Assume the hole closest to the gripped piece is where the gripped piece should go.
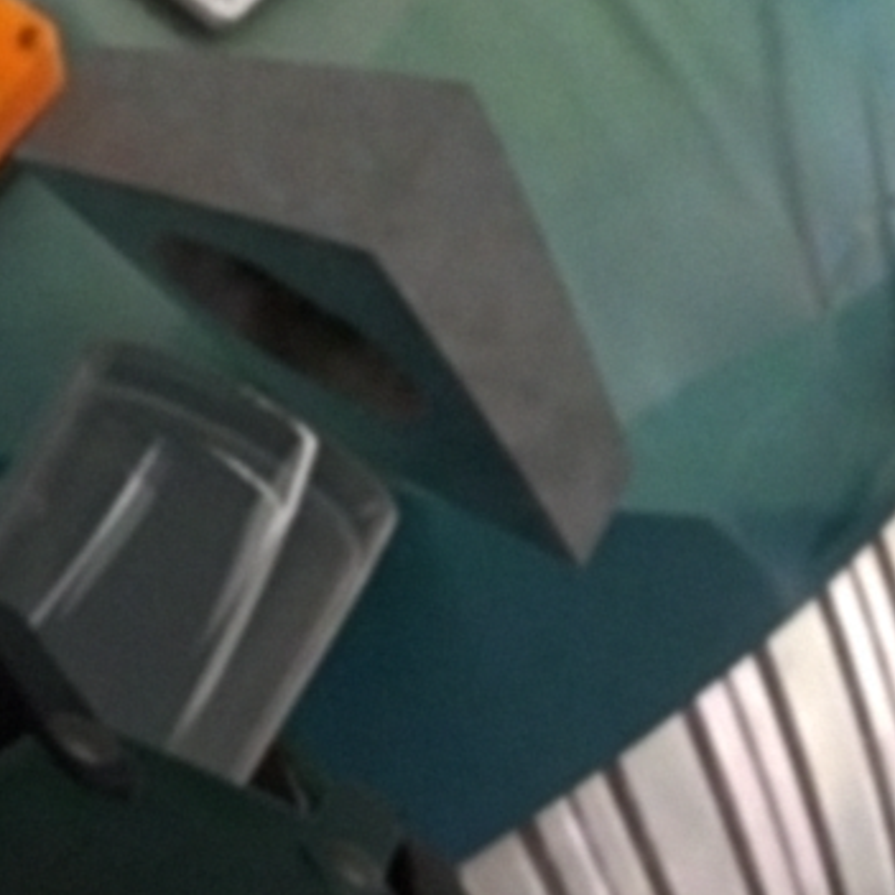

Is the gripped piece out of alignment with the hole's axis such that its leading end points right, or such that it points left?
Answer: Left
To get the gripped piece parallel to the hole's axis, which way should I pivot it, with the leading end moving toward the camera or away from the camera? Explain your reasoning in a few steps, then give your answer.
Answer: If it were straight, the gripped piece would be seen about 85° from end-on
It's seen about 77° from end-on
Its tail end leans 85 - 77 = 8° toward the camera, so its leading end points away from the camera
=> Toward
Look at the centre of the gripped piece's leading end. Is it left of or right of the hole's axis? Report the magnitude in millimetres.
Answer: Right, 3.0 mm
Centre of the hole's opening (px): (286, 331)
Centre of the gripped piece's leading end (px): (237, 435)
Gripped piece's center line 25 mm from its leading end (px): (174, 545)
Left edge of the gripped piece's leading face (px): (84, 347)
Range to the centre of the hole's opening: 19.9 cm
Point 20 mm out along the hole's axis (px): (237, 408)
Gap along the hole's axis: 26.3 mm
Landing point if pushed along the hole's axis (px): (307, 324)
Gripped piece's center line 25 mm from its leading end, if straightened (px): (168, 542)
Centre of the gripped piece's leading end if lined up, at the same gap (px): (221, 432)
